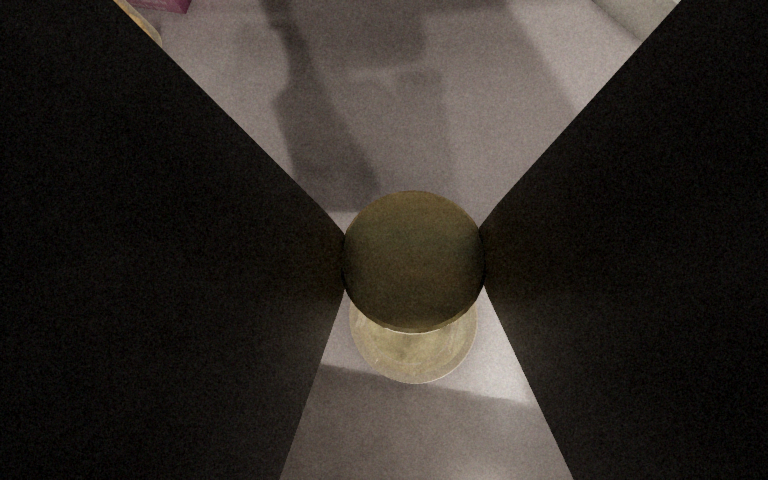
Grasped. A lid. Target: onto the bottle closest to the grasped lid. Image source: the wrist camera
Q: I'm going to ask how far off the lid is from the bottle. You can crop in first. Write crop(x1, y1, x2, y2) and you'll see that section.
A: crop(240, 90, 580, 430)
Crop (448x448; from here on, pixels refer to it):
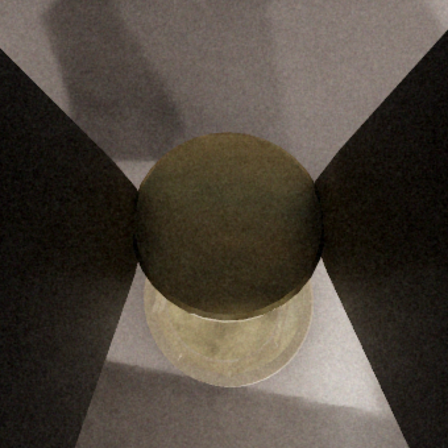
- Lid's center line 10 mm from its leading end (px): (226, 218)
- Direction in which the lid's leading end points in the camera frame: [0.08, 0.32, 0.94]

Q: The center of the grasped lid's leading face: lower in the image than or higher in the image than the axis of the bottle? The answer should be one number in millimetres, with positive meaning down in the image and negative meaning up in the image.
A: -15.6

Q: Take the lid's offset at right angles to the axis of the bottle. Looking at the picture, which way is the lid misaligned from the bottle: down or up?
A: Up

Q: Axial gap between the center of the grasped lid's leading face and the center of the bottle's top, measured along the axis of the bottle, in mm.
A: Unclear from nearly end-on: about 7 to 18 mm. A look from the side would help.
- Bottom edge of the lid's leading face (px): (227, 322)
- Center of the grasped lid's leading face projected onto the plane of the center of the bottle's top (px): (228, 234)

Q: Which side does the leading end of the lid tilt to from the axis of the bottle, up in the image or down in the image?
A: Down

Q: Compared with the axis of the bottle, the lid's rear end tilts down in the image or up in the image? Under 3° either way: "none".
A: Up

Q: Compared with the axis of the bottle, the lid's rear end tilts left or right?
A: Right
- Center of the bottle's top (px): (220, 303)
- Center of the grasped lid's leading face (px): (226, 230)
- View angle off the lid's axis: 14°
